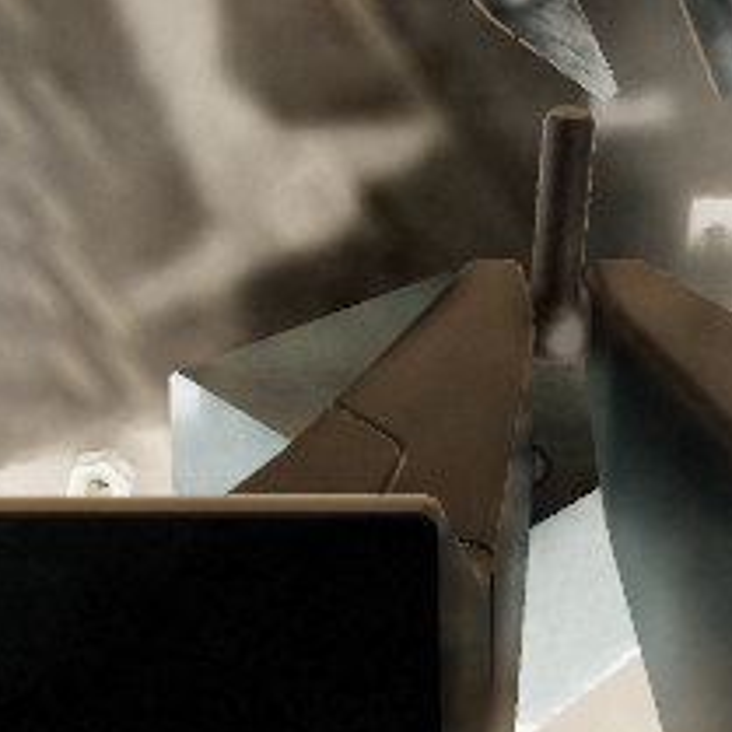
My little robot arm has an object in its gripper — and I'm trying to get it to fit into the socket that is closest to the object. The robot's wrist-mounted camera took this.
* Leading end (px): (550, 347)
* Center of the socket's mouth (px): (495, 462)
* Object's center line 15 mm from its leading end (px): (565, 175)
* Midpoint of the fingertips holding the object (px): (541, 323)
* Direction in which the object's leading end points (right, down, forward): [-0.03, 0.94, 0.35]
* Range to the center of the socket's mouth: 11.3 cm
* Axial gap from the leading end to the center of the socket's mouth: 8.9 mm
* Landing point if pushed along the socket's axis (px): (542, 443)
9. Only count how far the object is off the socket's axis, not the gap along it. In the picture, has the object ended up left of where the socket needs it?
No
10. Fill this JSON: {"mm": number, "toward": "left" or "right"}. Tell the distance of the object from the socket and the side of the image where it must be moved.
{"mm": 3.7, "toward": "left"}
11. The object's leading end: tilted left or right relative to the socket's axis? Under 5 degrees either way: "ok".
ok
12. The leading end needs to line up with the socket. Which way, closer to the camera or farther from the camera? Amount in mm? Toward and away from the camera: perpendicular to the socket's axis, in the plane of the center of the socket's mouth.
3.8 mm closer
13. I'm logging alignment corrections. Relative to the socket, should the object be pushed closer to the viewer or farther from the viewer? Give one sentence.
It should be pushed closer to the viewer.
